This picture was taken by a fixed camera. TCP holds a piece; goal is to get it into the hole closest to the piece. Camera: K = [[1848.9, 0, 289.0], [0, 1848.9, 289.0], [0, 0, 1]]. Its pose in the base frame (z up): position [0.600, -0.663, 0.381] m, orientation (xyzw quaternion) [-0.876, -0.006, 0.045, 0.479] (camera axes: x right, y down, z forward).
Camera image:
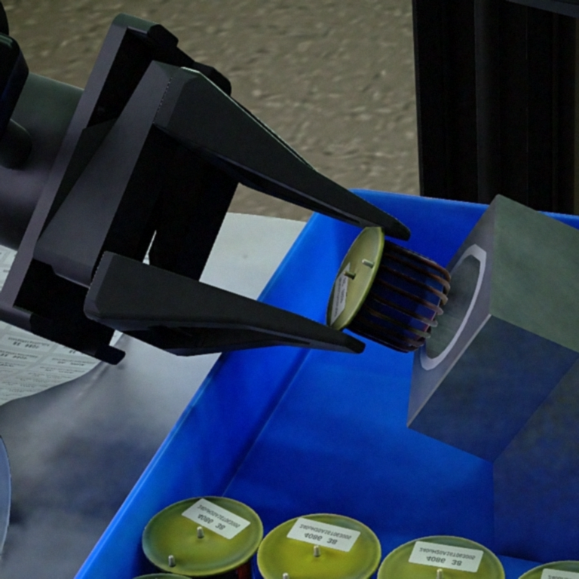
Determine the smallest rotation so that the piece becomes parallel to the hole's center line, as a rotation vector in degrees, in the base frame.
[-2, -2, -3]
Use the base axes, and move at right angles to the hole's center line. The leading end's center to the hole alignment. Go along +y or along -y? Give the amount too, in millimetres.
-y, 9.1 mm
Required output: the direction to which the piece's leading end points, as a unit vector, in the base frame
[0.86, 0.05, -0.51]
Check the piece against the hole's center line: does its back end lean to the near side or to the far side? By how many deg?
Near side, 3 degrees
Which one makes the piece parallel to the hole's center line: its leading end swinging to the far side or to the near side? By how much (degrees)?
Near side, 3 degrees
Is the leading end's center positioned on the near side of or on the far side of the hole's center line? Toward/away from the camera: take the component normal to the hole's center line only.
Far side
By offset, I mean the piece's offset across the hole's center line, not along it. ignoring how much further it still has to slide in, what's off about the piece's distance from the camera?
it's too far
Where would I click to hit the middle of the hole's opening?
(452, 304)
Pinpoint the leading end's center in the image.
(430, 310)
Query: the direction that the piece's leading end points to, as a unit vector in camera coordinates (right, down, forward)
[0.89, 0.38, 0.25]
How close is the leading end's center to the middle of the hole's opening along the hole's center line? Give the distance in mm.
2.1 mm
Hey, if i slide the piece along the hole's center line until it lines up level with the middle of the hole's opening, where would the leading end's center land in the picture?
(436, 312)
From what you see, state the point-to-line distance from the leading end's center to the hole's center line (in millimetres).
13.4 mm
